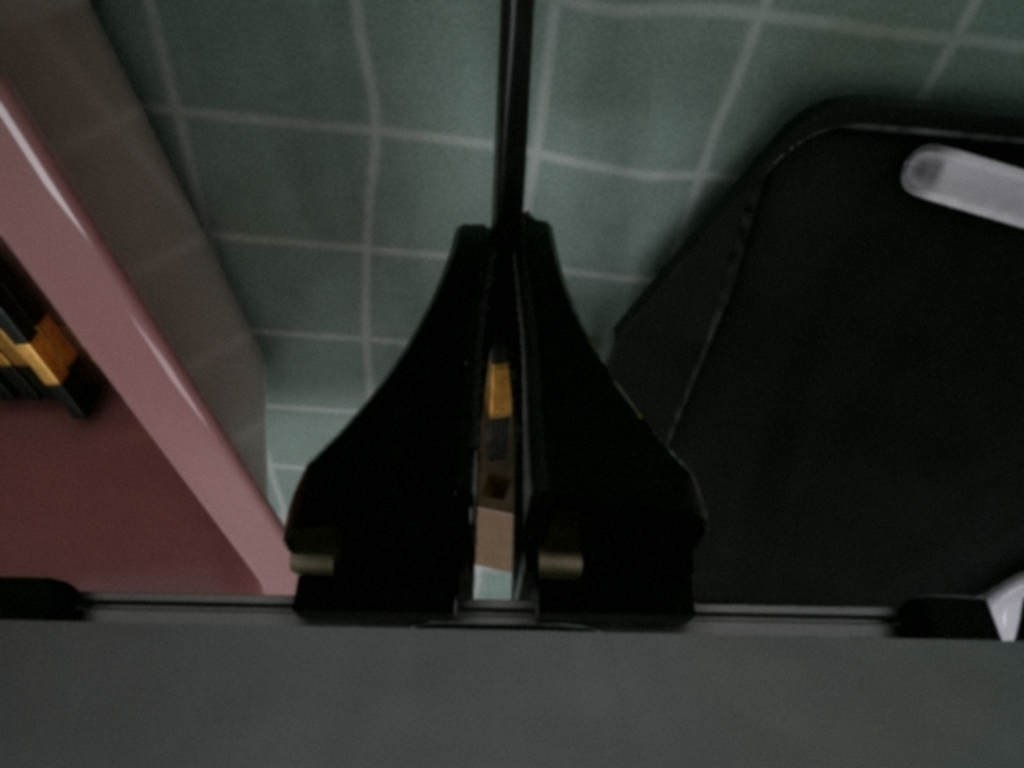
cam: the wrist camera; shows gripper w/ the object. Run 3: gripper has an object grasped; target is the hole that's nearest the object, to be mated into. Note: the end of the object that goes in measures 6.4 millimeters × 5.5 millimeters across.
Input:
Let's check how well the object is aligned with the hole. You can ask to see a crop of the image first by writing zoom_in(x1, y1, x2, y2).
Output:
zoom_in(430, 360, 590, 520)
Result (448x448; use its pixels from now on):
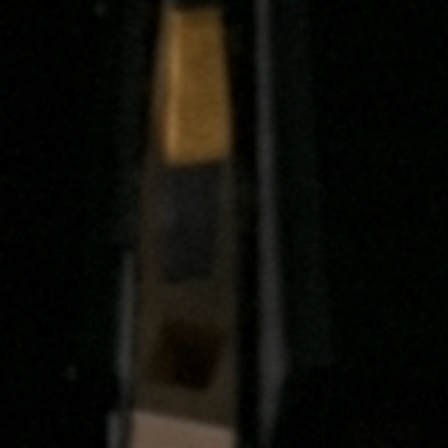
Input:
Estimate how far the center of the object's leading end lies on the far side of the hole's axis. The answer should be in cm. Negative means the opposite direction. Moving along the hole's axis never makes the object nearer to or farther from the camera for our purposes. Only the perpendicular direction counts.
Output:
0.5
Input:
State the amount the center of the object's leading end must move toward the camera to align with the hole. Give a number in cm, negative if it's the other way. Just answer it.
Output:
0.5
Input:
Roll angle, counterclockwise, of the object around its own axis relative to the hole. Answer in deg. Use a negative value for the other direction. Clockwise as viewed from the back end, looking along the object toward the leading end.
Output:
29.3
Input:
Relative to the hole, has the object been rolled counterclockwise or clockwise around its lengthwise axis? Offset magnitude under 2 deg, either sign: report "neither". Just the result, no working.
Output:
counterclockwise
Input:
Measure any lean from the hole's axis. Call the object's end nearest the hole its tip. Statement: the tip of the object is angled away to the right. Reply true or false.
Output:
false
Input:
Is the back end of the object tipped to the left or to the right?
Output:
right
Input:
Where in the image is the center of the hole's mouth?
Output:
(185, 354)
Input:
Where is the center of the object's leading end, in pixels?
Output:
(183, 260)
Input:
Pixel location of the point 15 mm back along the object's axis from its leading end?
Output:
(188, 155)
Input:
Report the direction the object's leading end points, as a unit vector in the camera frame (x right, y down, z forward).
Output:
[-0.05, 0.70, 0.71]
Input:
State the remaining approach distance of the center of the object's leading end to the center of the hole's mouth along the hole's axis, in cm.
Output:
0.8 cm
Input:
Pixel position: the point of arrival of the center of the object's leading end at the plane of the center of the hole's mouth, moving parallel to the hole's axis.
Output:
(191, 310)
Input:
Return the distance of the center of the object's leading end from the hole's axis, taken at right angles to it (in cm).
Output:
0.5
